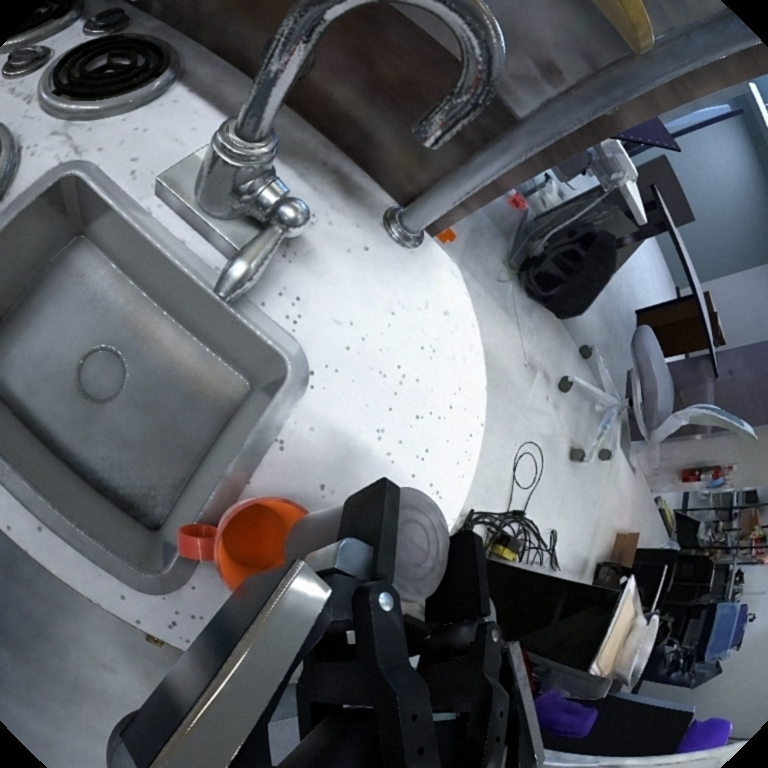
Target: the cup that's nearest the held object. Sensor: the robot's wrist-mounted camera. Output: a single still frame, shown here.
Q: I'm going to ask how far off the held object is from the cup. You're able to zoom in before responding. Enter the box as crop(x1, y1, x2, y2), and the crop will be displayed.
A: crop(100, 430, 410, 740)
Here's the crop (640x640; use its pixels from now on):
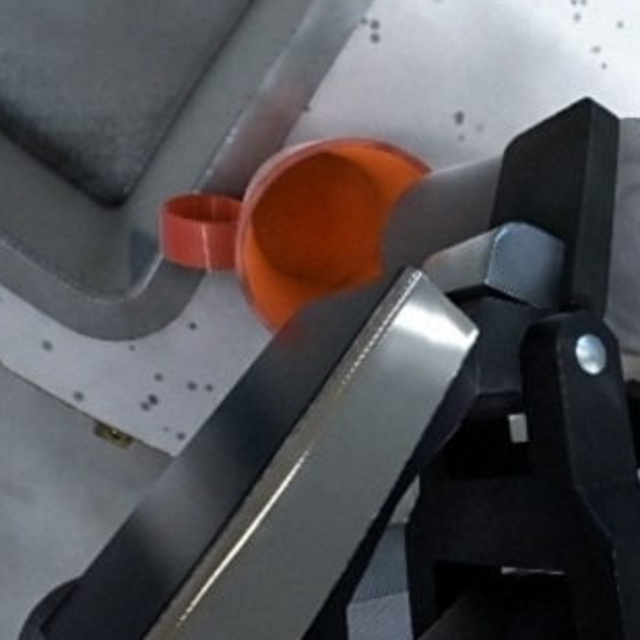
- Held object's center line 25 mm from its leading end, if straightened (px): (509, 288)

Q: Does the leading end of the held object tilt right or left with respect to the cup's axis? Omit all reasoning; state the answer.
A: Left

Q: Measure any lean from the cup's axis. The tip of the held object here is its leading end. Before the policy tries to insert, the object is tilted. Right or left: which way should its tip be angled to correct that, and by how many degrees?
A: Right, 10.1 degrees
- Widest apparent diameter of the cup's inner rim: 213 px
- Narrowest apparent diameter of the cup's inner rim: 206 px
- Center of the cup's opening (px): (354, 255)
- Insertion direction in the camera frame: [-0.55, 0.16, 0.82]
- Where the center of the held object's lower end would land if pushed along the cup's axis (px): (437, 243)
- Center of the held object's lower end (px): (459, 257)

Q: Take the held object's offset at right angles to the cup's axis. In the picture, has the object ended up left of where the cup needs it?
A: No

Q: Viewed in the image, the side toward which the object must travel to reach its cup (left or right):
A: Left
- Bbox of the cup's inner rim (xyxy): [243, 147, 456, 355]
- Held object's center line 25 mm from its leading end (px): (524, 252)
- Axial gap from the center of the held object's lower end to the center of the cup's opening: 0.014 m
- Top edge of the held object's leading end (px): (444, 169)

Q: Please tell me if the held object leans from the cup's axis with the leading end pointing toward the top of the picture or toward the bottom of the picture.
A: Down

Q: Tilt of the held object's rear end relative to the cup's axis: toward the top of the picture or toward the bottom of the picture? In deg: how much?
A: Up, 16.4 deg
